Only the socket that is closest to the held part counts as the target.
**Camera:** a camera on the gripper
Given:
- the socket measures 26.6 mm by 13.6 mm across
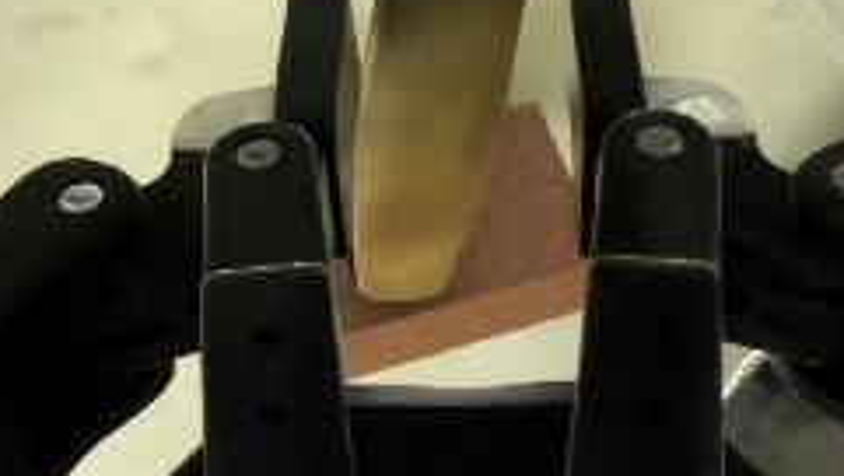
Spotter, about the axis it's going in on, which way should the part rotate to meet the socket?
Counterclockwise
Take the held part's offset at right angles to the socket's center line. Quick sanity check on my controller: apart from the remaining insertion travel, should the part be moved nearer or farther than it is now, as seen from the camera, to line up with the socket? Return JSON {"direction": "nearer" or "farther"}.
{"direction": "farther"}
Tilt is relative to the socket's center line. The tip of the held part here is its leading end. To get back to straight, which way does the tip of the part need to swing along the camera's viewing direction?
Toward the camera
